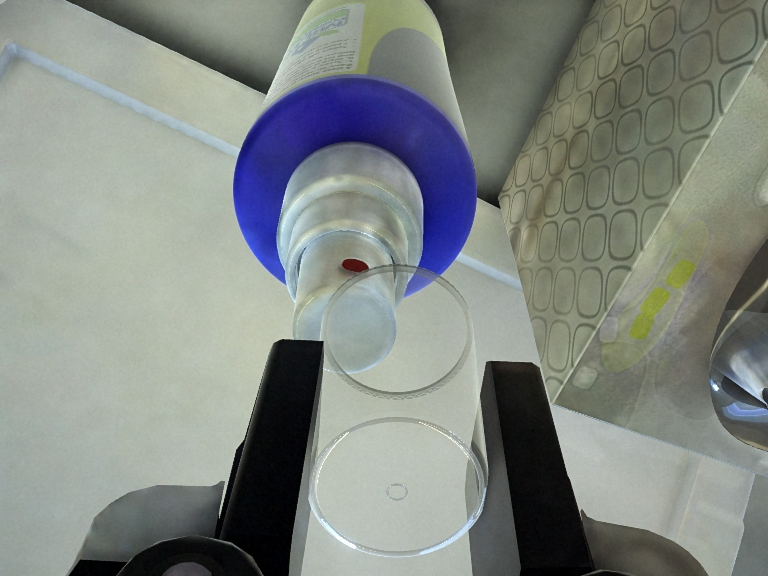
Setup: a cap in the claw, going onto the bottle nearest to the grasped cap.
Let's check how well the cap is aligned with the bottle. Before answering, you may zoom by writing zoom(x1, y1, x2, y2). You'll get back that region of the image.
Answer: zoom(280, 190, 660, 570)
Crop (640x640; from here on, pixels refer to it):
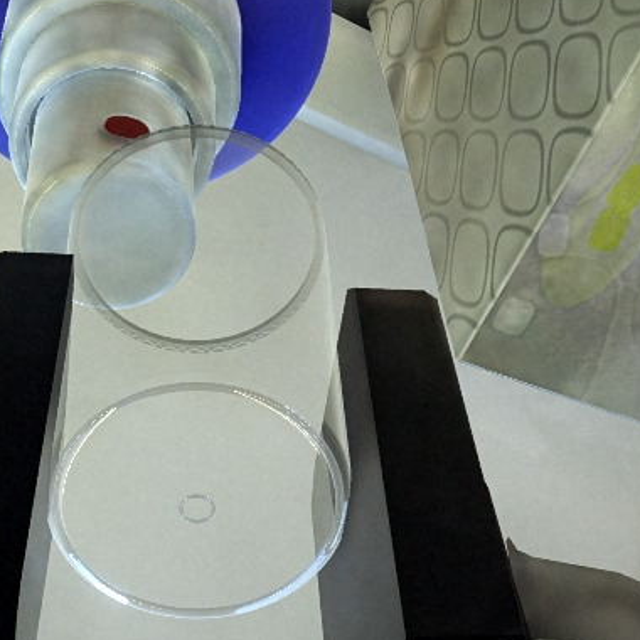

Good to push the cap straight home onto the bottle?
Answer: No. Shift the cap 8 mm left. Then push it straight on.

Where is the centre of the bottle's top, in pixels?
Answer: (107, 240)

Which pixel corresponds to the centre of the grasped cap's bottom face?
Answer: (196, 240)

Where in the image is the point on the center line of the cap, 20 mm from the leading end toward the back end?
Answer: (196, 366)

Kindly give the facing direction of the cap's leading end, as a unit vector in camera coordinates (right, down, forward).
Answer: [0.01, -0.44, 0.90]

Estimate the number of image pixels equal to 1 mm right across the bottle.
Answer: 11.0

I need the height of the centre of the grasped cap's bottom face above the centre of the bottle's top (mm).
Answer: 1

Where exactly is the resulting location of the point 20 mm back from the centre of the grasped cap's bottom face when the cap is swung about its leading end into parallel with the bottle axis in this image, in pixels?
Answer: (198, 372)

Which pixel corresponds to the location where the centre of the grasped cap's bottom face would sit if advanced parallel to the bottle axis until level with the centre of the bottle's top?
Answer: (196, 235)
